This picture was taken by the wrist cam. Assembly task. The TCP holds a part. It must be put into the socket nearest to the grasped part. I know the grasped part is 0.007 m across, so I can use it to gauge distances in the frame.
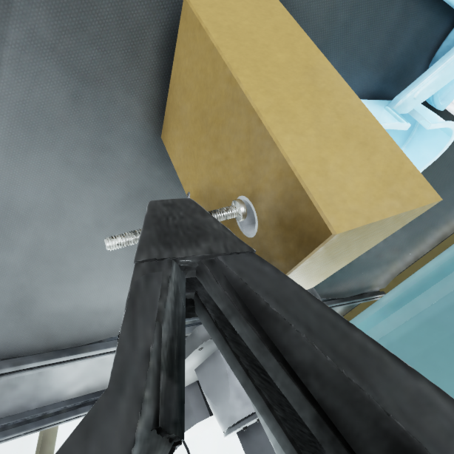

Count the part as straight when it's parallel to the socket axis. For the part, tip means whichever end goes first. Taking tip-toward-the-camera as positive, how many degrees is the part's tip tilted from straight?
4.2 degrees

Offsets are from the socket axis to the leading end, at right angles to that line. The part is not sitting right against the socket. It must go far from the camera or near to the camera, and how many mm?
Far from the camera, by 5.2 mm.

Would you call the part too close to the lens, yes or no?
Yes

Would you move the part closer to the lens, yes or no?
No

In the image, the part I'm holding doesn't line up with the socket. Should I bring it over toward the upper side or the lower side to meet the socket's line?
lower

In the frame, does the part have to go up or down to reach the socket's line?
It has to go down in the frame.

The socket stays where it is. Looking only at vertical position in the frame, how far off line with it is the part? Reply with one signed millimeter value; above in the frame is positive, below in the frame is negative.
+2.6 mm
